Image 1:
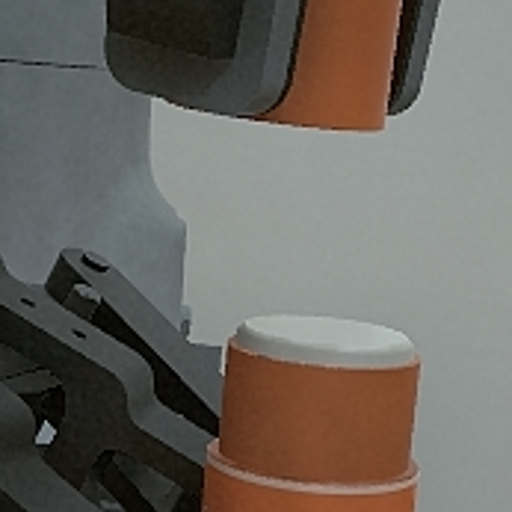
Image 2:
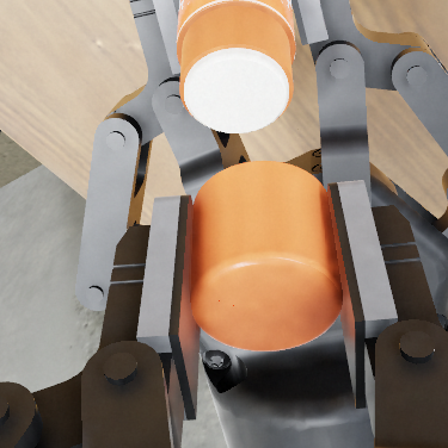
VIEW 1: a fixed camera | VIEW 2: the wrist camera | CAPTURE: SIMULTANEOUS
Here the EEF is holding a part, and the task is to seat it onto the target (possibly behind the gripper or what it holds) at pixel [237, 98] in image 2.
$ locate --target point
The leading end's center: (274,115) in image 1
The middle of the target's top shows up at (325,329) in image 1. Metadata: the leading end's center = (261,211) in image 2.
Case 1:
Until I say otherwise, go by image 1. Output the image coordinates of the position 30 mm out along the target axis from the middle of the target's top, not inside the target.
(347,89)
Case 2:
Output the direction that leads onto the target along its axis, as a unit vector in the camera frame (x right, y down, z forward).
[-0.09, 0.97, 0.21]
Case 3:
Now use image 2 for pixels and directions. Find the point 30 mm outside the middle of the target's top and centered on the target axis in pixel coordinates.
(240,200)
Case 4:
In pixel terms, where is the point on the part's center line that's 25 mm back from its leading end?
(267,311)
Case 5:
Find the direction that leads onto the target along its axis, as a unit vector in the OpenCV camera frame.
[-0.02, -0.70, 0.71]
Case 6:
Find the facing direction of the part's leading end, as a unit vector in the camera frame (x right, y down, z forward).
[-0.02, -0.66, 0.75]
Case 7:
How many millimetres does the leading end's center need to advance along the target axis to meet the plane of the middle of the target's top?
26.1 mm
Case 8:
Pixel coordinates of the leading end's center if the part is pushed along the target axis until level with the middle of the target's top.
(256,124)
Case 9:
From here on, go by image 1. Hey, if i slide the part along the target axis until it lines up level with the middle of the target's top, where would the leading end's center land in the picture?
(257,322)
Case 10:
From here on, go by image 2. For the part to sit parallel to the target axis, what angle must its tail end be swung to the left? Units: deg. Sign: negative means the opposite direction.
0
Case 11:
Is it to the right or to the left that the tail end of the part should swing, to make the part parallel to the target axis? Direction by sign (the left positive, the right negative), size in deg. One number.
0
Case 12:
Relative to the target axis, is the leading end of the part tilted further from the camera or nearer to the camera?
Further
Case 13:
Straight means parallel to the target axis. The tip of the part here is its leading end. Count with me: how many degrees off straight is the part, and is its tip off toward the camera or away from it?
3 degrees, away from the camera.
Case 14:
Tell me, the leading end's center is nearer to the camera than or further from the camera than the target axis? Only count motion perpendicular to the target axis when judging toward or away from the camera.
Further
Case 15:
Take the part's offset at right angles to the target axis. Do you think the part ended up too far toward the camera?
No
